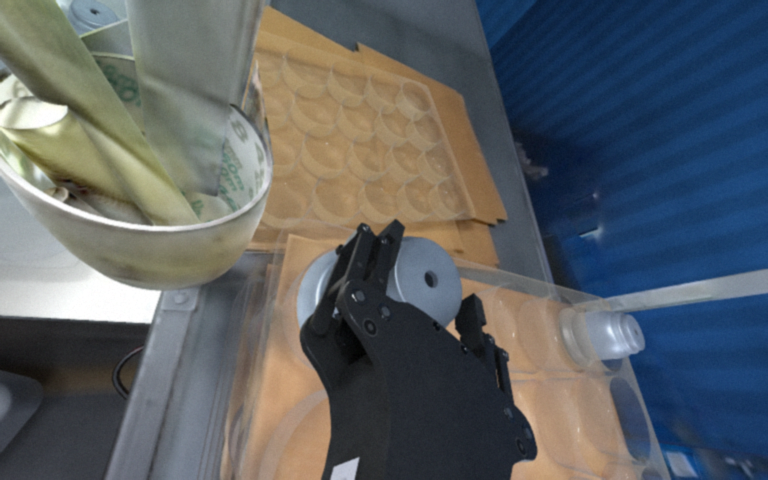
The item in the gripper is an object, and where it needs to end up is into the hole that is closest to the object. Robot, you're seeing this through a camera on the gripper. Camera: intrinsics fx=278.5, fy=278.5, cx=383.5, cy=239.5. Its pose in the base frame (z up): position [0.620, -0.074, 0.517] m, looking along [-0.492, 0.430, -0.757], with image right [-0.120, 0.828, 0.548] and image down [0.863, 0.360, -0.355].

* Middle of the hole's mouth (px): (360, 305)
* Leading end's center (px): (356, 306)
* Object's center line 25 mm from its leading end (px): (374, 300)
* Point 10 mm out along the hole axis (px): (367, 303)
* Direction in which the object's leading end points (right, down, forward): [-0.56, 0.36, 0.75]
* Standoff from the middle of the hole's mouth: 1.7 mm
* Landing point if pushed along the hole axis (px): (355, 307)
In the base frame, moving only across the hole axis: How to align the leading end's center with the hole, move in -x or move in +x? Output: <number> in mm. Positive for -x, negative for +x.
2.1
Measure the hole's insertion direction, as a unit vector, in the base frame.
[0.00, 0.00, -1.00]
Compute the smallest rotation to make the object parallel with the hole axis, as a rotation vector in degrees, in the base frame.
[1, 1, 0]
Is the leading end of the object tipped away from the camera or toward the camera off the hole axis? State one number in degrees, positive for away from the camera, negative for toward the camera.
-1
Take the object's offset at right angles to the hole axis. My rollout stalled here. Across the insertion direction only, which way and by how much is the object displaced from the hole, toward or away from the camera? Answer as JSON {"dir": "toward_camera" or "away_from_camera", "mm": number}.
{"dir": "toward_camera", "mm": 4.5}
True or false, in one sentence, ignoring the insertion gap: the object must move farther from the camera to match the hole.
True, it must move farther from the camera.
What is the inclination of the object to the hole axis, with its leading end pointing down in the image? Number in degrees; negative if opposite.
0
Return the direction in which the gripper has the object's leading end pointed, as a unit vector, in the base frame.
[0.01, -0.02, -1.00]
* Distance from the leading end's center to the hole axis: 4.5 mm
